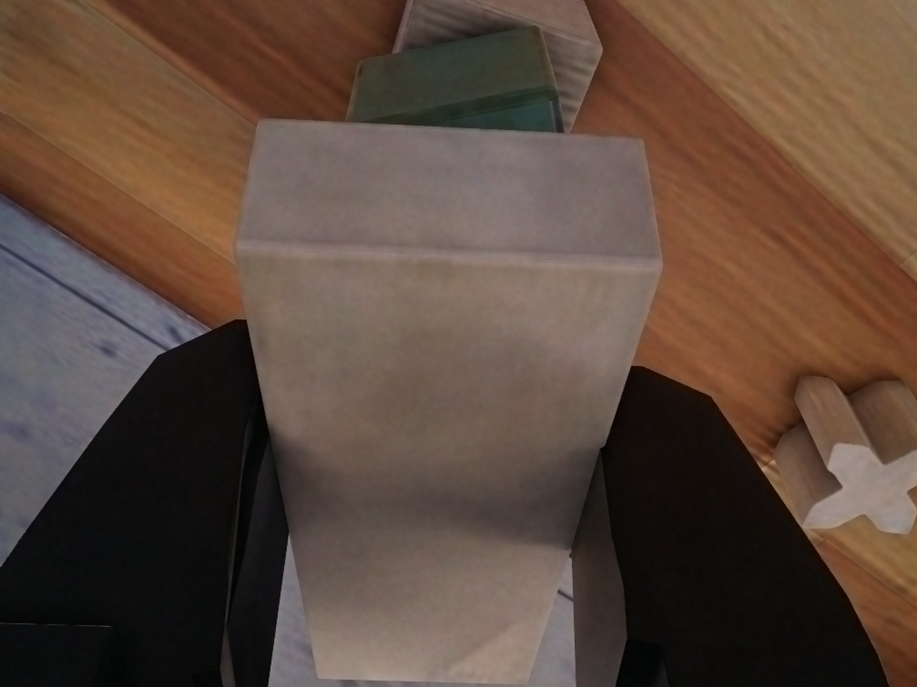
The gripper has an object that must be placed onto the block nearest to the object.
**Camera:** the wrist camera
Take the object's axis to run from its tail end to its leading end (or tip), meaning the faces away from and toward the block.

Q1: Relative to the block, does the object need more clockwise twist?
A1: No.

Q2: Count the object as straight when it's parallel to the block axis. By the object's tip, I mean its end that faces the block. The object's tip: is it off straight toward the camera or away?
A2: Toward, by 19.1°.

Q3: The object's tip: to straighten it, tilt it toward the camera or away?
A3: Away, by 19.1°.

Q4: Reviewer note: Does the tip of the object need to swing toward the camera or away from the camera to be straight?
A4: The tip needs to swing 19.1° away from the camera.

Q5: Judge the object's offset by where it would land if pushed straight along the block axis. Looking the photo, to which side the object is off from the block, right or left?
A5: Left

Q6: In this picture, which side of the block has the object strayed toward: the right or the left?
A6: It has strayed toward the left.

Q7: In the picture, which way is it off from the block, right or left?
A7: left

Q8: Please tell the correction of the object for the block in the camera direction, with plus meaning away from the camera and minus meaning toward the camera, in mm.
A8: -10 mm

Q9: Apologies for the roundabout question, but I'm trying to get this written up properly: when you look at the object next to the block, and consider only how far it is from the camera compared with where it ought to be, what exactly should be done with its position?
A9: Move it closer to the camera
